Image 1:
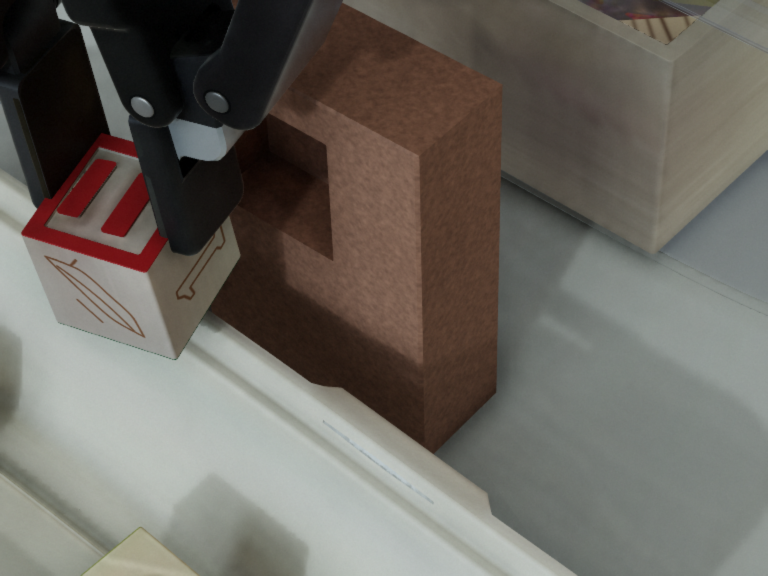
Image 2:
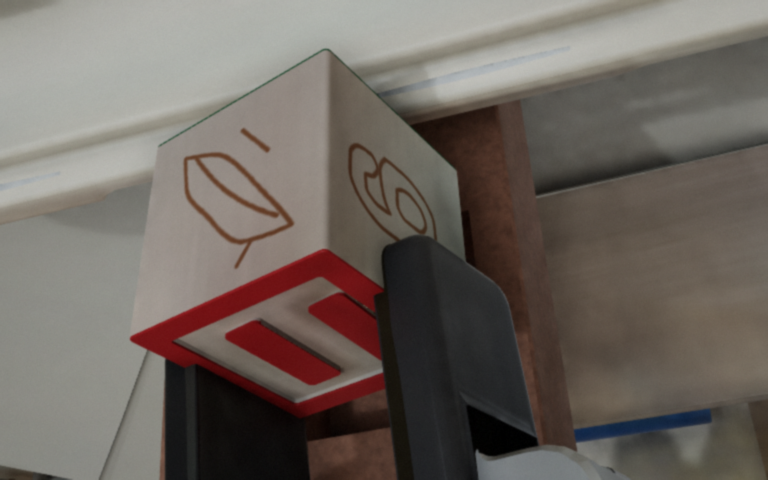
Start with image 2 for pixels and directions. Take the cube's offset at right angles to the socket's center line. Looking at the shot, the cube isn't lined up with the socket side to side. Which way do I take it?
Left
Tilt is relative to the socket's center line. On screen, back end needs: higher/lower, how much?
Lower, 6.1°
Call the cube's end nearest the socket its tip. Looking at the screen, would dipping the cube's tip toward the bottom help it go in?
No
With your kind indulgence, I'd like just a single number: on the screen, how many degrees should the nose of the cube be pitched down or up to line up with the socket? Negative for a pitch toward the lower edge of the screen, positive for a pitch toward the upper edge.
+6.1°
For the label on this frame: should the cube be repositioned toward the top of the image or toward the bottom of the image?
Top
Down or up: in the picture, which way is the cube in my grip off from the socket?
down
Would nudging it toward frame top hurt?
No
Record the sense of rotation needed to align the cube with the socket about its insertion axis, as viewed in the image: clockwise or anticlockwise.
clockwise
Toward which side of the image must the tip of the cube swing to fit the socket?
Left
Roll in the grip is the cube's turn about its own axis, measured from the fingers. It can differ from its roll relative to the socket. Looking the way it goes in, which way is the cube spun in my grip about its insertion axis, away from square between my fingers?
Clockwise
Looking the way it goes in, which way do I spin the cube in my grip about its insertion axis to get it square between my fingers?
Counterclockwise
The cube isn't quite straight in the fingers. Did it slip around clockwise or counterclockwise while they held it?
It slipped around clockwise, 2.4 degrees.
